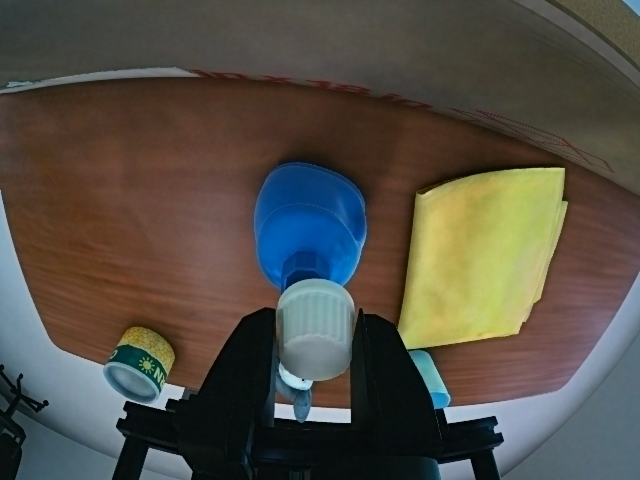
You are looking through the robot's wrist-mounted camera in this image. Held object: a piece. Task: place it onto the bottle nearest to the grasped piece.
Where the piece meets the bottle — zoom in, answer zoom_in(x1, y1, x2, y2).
zoom_in(220, 190, 400, 370)
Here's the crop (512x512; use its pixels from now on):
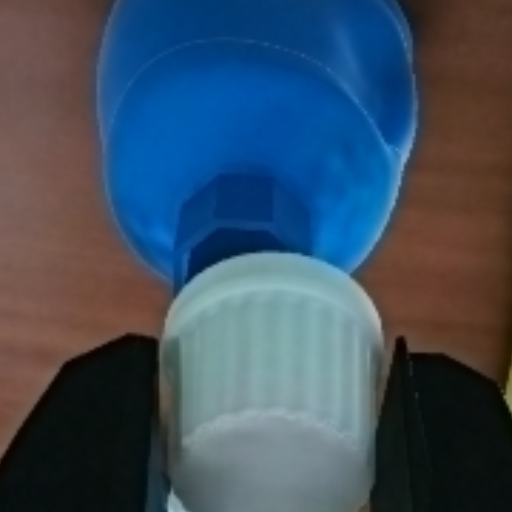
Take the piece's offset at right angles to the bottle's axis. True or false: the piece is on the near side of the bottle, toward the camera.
True
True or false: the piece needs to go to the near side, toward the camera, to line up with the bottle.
False
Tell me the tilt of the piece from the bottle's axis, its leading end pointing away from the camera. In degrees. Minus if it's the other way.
0.0
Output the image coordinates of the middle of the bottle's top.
x=241, y=278
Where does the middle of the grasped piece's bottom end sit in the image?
x=273, y=337
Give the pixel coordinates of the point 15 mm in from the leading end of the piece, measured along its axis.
x=272, y=425
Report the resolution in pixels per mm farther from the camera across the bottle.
5.8
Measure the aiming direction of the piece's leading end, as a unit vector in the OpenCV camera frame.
[0.00, -0.45, 0.89]
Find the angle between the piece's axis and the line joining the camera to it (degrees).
39.3
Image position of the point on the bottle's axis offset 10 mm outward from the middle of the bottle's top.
x=238, y=323
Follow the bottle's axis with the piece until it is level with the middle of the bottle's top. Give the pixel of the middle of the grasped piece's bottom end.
x=273, y=252
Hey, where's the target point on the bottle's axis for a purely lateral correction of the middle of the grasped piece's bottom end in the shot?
x=236, y=365
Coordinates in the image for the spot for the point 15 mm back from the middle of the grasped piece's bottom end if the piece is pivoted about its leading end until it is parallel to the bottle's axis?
x=272, y=425
